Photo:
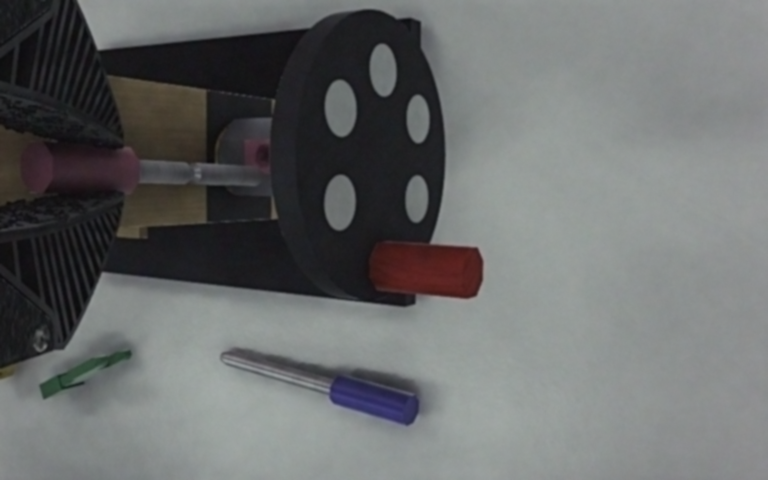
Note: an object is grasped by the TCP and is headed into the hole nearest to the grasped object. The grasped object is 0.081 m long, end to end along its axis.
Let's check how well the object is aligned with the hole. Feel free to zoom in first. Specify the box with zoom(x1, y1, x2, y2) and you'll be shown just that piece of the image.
zoom(150, 110, 280, 240)
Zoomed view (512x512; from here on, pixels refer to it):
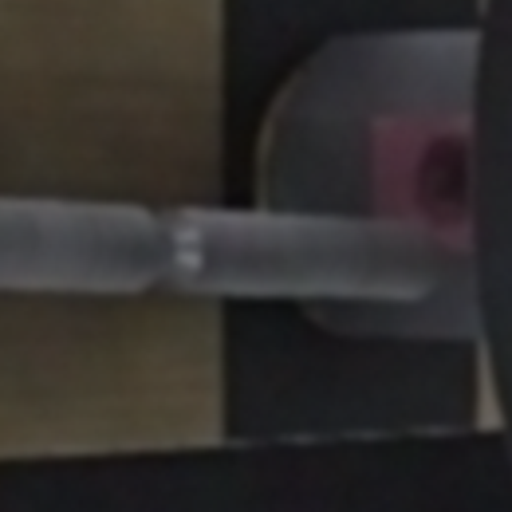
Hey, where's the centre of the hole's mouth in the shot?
[448, 183]
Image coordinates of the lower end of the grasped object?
[441, 261]
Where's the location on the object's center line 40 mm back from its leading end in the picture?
[73, 246]
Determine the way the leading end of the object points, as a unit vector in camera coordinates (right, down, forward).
[0.51, -0.04, 0.86]
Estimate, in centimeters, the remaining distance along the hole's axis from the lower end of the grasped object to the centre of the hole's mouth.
0.3 cm
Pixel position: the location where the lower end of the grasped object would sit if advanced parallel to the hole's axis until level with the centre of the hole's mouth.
[464, 261]
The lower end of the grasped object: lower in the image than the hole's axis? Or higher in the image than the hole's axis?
Lower
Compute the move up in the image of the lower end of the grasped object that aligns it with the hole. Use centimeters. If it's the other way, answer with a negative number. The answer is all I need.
0.6
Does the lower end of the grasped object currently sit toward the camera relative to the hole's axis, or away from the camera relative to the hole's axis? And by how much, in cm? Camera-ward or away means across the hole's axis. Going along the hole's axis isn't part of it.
Toward, 0.2 cm
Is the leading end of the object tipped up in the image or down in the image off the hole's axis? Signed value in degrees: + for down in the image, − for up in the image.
1
